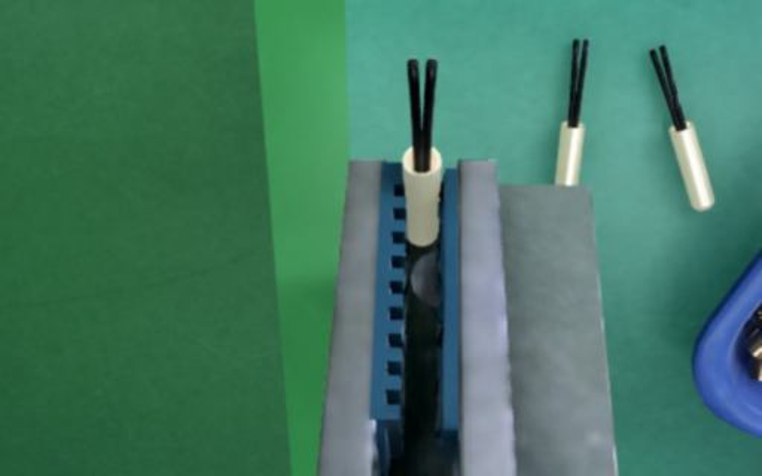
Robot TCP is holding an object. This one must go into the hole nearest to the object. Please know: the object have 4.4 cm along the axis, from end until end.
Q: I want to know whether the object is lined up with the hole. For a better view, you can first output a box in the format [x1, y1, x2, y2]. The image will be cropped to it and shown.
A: [280, 120, 530, 370]
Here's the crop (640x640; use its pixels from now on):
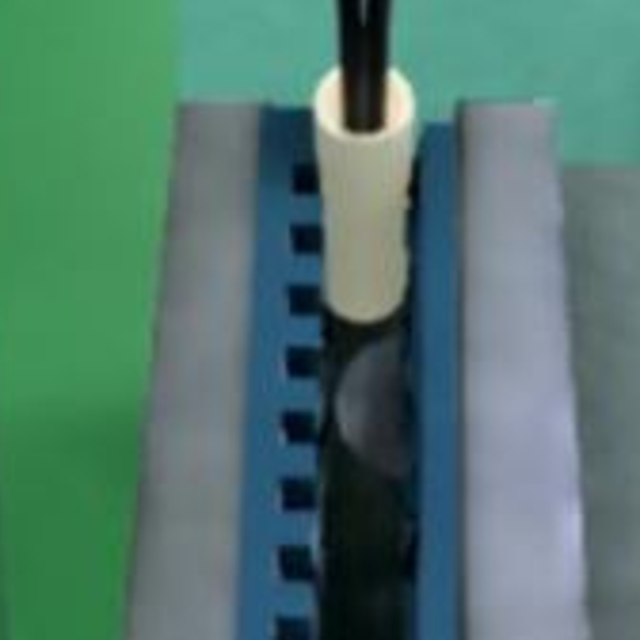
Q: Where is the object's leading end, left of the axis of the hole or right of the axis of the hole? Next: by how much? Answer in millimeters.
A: 3.8 mm left
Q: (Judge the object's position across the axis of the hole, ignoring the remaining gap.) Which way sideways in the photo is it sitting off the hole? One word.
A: left
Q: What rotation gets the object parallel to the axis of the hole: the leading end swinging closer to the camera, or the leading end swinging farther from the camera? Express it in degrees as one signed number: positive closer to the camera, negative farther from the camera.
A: -1
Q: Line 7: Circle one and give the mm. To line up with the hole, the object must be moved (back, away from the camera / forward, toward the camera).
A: Forward, toward the camera, 2.0 mm
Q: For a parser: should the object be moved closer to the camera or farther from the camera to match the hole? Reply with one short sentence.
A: It should be moved closer to the camera.
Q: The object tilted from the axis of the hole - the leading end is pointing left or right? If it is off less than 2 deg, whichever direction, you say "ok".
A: ok
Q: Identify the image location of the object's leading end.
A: [363, 293]
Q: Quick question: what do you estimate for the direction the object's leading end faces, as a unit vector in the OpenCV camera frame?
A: [0.04, 0.49, 0.87]
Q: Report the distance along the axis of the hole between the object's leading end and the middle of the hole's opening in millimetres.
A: 12.7 mm
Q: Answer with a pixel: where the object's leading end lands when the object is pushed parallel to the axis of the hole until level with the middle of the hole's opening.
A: [361, 377]
